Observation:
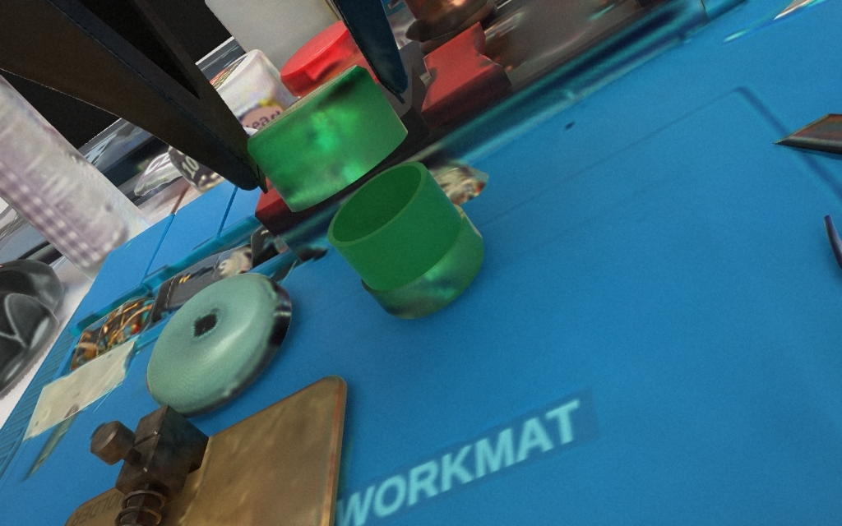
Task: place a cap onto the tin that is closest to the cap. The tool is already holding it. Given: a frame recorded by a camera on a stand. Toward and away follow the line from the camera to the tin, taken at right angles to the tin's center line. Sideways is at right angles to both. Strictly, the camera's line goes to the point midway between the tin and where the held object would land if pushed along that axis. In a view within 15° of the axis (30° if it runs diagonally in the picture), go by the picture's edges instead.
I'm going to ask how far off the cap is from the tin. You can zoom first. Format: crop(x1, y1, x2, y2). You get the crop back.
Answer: crop(250, 20, 500, 270)
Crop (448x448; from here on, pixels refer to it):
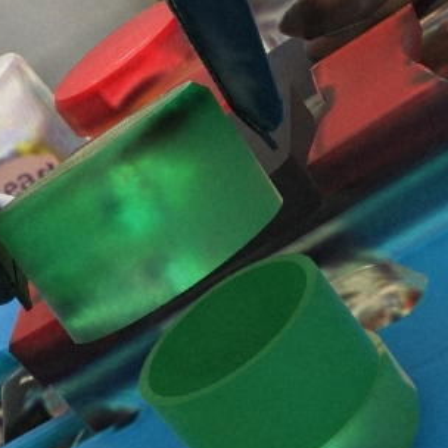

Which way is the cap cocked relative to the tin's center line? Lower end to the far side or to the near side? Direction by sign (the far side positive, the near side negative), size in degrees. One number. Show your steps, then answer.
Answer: If it were straight, the cap would be seen about 70° from end-on
It's seen about 81° from end-on
Its top leans 81 - 70 = 11° to the far side, so its lower end points to the near side
Answer: -11

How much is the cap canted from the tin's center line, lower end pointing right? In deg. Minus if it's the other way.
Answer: -4

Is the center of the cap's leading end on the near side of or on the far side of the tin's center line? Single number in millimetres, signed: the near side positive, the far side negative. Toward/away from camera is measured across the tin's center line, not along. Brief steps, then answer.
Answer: Lower end at (177, 268), tin at (225, 326)
Gap along the axis ≈ 8.8 mm
Pushed straight on, it lands at (221, 322)
Its miss has a component of 6.8 px to the far side
Scale that way ≈ 3.21 px/mm
Offset = 6.8 / 3.21 = 2.1 mm
Answer: -2.1

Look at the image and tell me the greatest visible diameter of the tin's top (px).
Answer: 219

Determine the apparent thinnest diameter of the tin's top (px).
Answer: 86

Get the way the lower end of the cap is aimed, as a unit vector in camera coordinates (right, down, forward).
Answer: [0.54, 0.78, 0.32]

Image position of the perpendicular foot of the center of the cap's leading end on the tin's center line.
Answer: (181, 272)
